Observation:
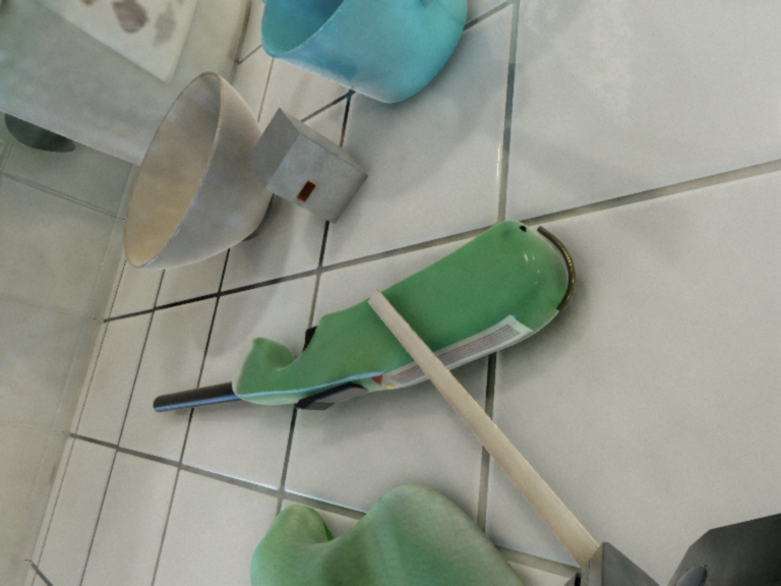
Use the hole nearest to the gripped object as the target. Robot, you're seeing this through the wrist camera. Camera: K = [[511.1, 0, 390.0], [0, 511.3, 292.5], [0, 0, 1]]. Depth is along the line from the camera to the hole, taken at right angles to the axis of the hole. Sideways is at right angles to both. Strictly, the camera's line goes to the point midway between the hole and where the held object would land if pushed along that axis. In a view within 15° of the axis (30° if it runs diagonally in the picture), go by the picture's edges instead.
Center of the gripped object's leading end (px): [373, 296]
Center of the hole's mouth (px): [306, 191]
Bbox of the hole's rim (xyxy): [296, 180, 316, 201]
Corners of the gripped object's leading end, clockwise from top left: [376, 288], [378, 289], [370, 303], [367, 302]
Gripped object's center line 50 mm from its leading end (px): [439, 375]
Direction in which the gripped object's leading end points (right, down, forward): [-0.43, -0.48, 0.76]
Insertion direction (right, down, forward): [-0.42, -0.58, 0.69]
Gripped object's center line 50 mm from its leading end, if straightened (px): [436, 389]
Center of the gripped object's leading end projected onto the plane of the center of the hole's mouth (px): [303, 193]
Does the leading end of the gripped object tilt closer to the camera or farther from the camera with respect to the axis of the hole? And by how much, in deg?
Farther, 6.0°
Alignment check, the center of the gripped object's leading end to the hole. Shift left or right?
Right
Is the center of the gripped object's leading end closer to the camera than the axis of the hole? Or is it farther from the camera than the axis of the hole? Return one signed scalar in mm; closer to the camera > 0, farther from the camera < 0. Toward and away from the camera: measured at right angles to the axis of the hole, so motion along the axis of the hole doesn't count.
-0.1
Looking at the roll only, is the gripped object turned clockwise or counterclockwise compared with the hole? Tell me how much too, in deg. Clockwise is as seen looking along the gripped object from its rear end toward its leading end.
Counterclockwise, 0.8°
